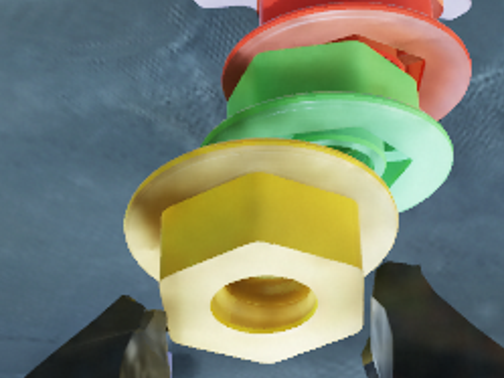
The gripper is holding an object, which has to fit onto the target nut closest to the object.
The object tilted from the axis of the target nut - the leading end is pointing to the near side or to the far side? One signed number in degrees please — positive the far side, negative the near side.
9

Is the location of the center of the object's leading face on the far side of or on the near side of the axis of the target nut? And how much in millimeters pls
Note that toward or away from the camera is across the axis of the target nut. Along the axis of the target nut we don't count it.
near side, 3.8 mm

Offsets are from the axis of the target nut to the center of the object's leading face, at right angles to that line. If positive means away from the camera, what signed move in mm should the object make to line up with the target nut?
+3.8 mm
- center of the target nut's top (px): x=325, y=172
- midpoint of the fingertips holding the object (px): x=266, y=308
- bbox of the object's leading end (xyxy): [125, 133, 397, 295]
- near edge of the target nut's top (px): x=325, y=102
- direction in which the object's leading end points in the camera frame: [-0.07, -0.74, 0.67]
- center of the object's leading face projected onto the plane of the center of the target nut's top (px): x=261, y=160
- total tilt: 9 degrees
